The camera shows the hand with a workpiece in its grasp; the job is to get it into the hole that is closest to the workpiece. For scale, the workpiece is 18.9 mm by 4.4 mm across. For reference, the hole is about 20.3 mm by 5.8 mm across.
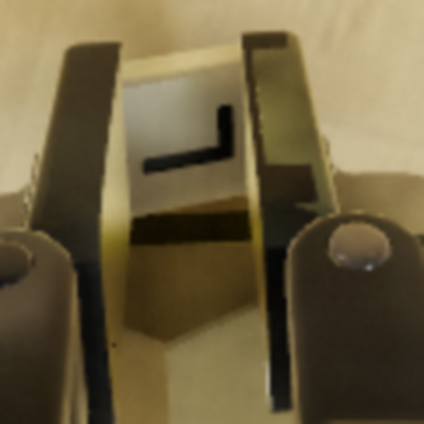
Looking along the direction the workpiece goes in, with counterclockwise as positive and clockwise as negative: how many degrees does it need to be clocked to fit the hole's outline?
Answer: -14°
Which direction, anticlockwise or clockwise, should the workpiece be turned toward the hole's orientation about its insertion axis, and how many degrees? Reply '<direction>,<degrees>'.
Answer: clockwise,14
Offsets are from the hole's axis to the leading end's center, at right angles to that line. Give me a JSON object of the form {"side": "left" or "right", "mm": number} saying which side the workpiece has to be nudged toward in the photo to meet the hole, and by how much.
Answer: {"side": "left", "mm": 2.5}
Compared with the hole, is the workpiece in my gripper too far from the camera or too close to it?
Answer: It's too far from the camera.
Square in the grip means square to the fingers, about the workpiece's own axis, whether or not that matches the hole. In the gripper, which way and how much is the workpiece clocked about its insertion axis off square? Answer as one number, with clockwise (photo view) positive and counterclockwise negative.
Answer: -14°
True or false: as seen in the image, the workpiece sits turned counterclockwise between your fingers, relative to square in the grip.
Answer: True
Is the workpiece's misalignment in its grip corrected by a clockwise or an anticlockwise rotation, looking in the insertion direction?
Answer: Clockwise
